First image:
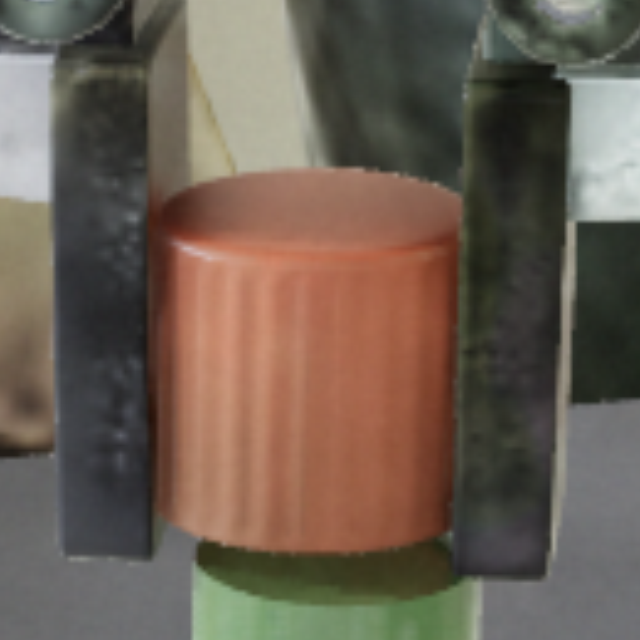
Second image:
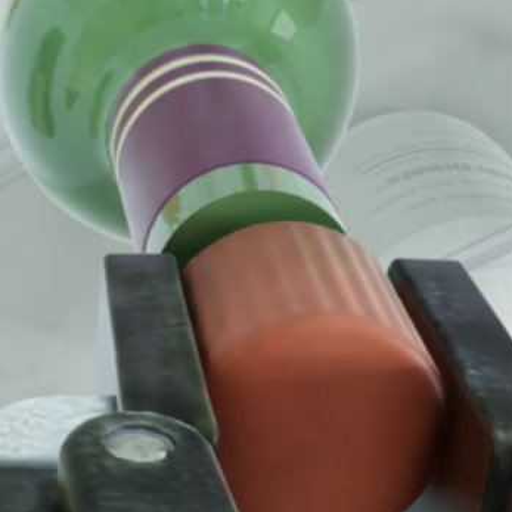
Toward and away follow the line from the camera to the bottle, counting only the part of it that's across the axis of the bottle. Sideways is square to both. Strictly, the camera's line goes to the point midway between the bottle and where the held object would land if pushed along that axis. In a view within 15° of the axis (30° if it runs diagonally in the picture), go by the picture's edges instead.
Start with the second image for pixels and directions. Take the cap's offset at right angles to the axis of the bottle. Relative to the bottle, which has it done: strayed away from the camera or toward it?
away
